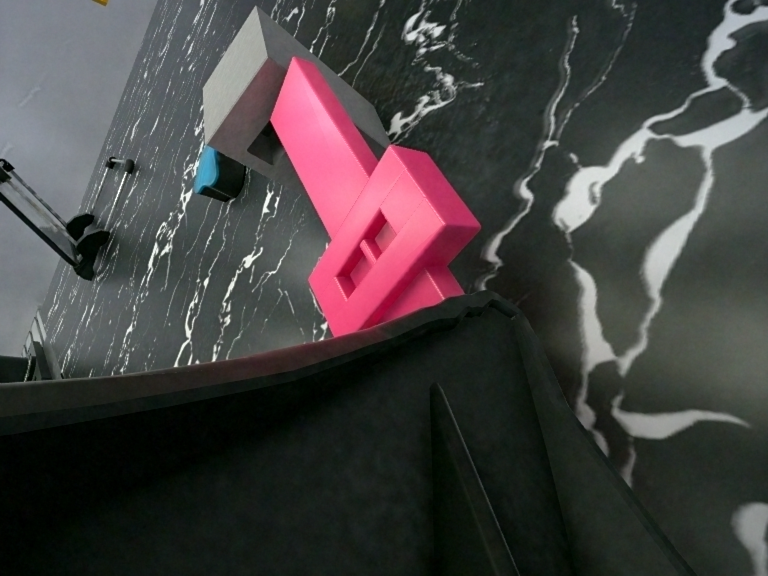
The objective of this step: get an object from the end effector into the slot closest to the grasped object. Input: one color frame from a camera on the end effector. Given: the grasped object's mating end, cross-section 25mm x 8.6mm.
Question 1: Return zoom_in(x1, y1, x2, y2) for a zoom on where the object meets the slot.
zoom_in(150, 0, 480, 330)
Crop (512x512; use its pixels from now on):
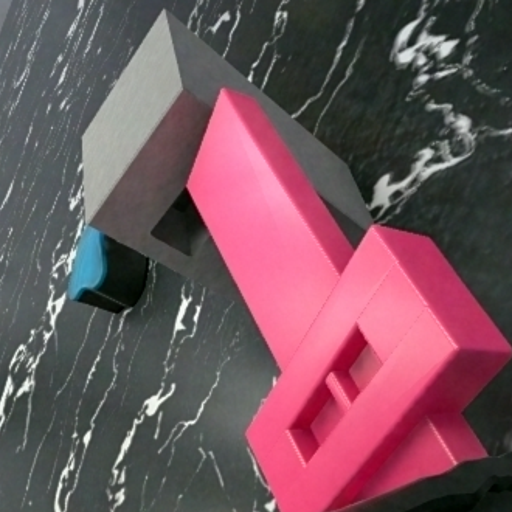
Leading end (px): [219, 143]
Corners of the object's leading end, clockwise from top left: [221, 85], [255, 97], [217, 193], [184, 186]
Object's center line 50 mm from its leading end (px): [303, 290]
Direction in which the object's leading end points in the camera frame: [-0.44, -0.79, 0.43]
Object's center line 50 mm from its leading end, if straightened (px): [256, 283]
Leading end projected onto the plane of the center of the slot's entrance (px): [216, 134]
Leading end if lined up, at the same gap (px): [204, 215]

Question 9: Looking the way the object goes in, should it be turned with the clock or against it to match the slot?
With it

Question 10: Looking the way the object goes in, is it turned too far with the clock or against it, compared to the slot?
Against it

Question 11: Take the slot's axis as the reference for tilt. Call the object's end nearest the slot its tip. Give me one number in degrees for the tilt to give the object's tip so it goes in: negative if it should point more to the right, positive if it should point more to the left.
-10°

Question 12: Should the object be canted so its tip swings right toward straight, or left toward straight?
Right

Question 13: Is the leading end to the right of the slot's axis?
Yes

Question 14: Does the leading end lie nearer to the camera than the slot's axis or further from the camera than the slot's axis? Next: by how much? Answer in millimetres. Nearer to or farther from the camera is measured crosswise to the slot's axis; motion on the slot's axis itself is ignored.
Nearer, 18 mm

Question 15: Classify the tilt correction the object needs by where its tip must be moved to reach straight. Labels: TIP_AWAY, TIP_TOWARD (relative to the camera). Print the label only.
TIP_AWAY

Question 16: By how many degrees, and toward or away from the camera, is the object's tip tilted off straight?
6 degrees, toward the camera.
